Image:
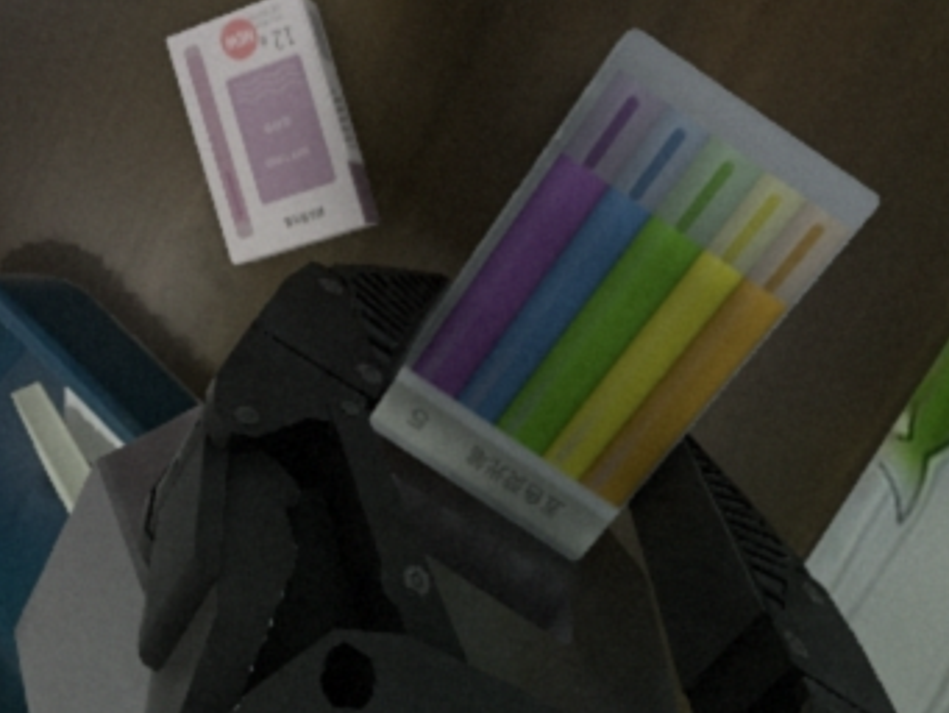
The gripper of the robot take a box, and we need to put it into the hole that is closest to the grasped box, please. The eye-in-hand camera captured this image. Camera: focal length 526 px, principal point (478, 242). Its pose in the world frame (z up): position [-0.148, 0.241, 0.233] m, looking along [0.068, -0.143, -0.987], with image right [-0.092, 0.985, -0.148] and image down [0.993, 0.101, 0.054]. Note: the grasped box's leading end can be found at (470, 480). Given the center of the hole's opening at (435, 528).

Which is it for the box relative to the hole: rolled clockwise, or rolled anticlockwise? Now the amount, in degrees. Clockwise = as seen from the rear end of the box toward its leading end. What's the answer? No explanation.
Anticlockwise, 7 deg
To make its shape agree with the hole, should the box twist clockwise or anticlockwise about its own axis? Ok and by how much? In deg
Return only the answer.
Clockwise, 7 deg
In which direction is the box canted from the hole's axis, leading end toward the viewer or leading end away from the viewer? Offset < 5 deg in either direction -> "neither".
neither
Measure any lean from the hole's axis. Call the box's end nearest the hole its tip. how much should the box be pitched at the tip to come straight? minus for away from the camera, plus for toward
+3°
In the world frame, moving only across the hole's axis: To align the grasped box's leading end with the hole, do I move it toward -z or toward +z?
+z
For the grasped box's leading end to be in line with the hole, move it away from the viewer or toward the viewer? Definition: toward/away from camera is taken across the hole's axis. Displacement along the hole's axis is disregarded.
Toward
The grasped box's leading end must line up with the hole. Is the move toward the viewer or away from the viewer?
Toward
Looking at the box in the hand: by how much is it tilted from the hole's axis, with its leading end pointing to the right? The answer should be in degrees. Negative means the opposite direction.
-6
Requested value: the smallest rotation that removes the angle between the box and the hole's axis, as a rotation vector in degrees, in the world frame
[-1, -3, 6]
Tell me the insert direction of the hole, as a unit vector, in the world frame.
[0.92, -0.40, 0.00]
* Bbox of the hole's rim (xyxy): [288, 431, 572, 649]
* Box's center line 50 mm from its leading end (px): (562, 359)
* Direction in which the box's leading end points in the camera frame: [-0.55, 0.81, 0.19]
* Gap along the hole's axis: 6 mm
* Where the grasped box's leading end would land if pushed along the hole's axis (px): (462, 494)
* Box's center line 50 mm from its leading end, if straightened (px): (548, 347)
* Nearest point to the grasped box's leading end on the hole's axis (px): (445, 512)
